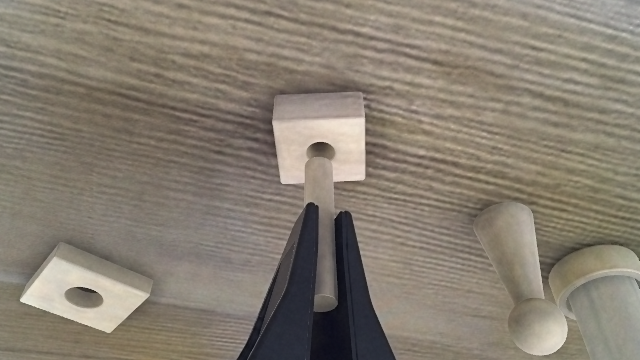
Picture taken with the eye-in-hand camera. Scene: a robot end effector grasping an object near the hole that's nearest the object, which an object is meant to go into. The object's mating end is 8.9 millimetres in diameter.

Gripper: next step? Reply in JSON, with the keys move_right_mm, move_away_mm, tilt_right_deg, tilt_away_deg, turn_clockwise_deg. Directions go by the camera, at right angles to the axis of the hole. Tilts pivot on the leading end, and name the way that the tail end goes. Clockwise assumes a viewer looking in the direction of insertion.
{"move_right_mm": 0.7, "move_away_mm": 6.9, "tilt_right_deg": -1, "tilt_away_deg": -5, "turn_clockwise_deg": 0}
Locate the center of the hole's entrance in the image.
(320, 153)
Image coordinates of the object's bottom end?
(318, 165)
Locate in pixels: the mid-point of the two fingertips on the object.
(323, 218)
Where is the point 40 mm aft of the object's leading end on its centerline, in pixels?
(320, 275)
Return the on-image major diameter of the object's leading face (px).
28 px
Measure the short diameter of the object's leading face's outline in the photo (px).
19 px
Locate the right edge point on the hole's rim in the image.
(335, 153)
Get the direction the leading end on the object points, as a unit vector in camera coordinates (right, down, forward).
[-0.02, -0.75, 0.66]
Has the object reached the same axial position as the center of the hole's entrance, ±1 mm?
no
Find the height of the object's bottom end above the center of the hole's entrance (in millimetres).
13 mm
